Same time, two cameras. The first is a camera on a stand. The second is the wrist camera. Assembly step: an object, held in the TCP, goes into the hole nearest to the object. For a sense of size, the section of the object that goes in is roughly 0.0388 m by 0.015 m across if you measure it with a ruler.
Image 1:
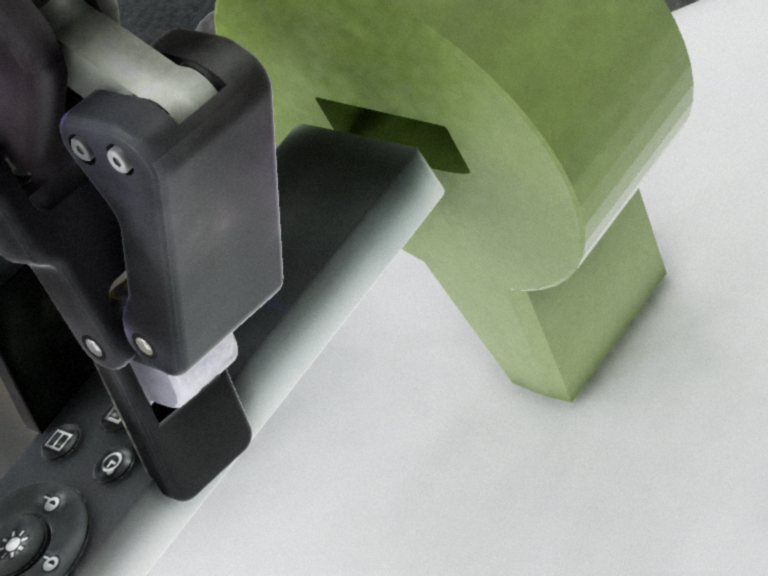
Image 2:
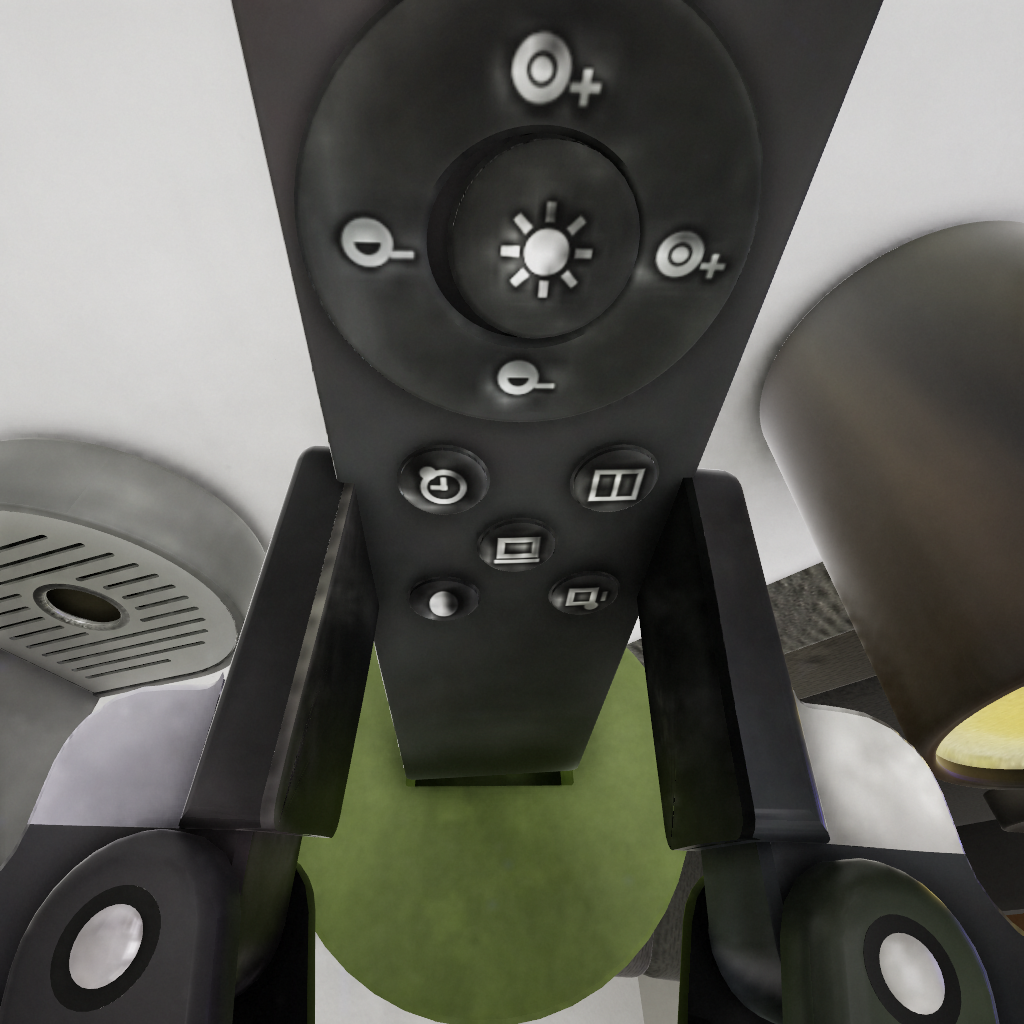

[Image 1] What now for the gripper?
Twist the object 3 degrees clockwise, as seen from its back end. Then guide it straight in.
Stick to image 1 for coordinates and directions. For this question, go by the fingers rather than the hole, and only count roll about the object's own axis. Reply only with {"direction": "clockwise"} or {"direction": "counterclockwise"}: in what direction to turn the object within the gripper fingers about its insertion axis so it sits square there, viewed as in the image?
{"direction": "clockwise"}
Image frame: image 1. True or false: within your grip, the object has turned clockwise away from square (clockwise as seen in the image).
False
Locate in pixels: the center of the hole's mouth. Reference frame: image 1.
(392,137)
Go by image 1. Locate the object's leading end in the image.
(373,157)
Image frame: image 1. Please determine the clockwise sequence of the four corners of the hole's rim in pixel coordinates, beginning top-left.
(313,96), (445,126), (474,178), (343,146)
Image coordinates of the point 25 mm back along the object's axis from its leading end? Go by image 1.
(304,242)
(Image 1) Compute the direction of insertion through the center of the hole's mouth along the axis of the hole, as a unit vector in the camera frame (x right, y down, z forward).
[0.58, -0.72, 0.38]
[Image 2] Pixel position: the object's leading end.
(491,742)
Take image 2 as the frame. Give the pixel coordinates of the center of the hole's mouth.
(490,751)
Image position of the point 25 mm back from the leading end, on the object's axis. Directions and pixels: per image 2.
(496,692)
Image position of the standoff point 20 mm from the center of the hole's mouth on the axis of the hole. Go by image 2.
(492,717)
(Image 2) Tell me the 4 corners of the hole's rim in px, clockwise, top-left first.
(412,719), (567,719), (574,785), (405,786)
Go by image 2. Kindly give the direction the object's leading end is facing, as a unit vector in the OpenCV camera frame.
[-0.06, 0.71, 0.70]
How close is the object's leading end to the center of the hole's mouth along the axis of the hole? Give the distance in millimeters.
6.7 mm
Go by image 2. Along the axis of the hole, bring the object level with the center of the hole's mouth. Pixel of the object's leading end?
(491,753)
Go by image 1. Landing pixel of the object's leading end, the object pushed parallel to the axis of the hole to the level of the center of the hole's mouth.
(391,135)
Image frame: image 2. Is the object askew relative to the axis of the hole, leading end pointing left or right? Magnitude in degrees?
0 degrees
